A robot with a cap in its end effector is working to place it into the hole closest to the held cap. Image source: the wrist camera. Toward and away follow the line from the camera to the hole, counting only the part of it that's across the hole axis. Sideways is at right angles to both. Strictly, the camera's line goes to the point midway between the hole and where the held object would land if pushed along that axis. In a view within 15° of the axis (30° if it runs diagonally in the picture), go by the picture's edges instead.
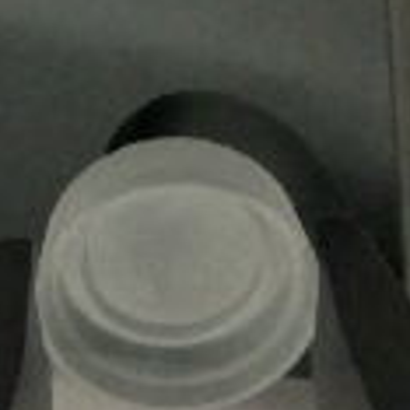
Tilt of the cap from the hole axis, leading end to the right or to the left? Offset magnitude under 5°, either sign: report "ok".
left

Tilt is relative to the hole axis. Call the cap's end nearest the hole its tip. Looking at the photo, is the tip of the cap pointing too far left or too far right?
It's pointing too far left.

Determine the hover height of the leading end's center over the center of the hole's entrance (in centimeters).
1.05 cm

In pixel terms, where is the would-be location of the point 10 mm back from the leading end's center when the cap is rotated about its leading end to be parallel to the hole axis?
(133, 293)

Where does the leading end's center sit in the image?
(171, 250)

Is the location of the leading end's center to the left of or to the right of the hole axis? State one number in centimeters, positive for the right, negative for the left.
-0.07

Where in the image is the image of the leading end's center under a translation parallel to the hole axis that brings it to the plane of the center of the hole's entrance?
(206, 211)

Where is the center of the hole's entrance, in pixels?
(211, 214)

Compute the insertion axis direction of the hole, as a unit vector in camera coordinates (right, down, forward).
[0.45, -0.48, 0.75]

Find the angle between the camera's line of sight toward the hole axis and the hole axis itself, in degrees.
35°

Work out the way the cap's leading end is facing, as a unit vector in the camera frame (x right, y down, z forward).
[-0.02, -0.56, 0.83]

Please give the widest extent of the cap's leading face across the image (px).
252 px

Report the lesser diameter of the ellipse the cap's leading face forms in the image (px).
211 px
